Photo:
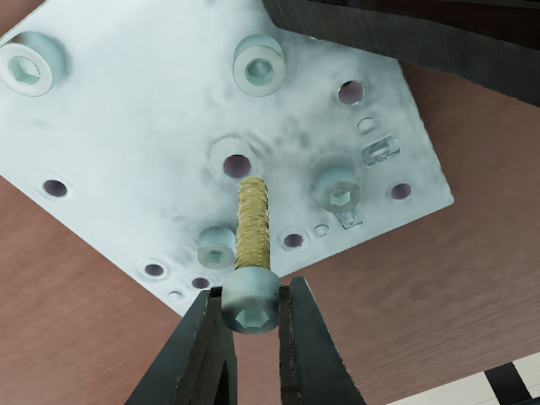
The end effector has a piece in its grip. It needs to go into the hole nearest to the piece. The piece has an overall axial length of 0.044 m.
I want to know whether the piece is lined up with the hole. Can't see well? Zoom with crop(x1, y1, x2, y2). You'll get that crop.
crop(170, 120, 330, 280)
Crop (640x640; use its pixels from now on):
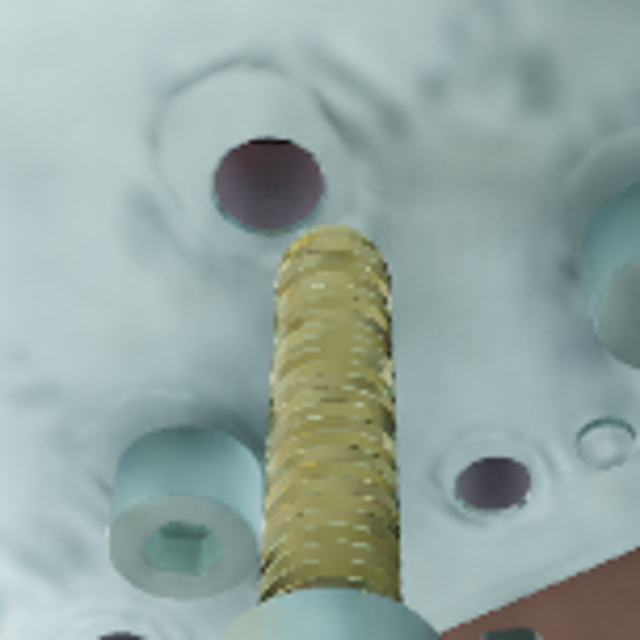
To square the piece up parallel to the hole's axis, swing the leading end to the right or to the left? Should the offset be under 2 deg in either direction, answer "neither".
neither
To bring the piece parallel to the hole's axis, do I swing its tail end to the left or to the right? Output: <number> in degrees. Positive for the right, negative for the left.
+1
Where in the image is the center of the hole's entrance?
(268, 186)
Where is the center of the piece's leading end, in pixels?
(335, 257)
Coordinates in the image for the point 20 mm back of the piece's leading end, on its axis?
(334, 457)
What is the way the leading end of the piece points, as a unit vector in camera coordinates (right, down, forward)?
[-0.03, -0.63, 0.78]
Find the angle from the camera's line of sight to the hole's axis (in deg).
34
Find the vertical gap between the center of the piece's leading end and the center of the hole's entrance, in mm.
9.5
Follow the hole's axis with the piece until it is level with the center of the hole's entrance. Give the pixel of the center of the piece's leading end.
(334, 181)
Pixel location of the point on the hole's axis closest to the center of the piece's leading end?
(266, 263)
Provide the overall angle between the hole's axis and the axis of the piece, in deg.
1
